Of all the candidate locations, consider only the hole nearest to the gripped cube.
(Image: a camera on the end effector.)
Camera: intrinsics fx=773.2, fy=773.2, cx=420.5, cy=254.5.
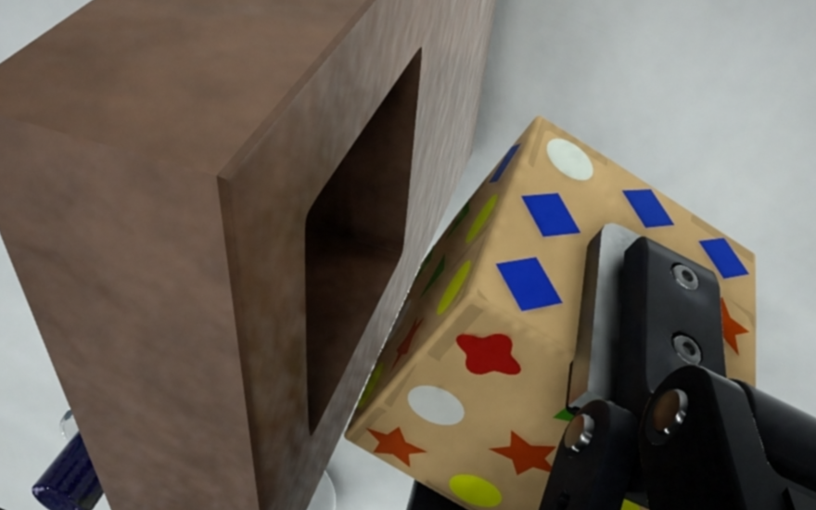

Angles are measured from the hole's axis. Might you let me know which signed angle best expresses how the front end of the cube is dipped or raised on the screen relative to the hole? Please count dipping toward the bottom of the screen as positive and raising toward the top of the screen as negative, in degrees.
-15°
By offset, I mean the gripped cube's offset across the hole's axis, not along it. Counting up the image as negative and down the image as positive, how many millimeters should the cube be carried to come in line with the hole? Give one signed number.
-2 mm
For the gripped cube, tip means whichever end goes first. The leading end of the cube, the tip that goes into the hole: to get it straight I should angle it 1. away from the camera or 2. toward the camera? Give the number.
1
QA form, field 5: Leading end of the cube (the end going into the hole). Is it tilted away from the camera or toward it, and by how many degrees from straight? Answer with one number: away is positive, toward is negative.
-16°
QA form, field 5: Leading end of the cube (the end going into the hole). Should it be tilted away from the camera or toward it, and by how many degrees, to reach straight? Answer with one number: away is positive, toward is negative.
16°
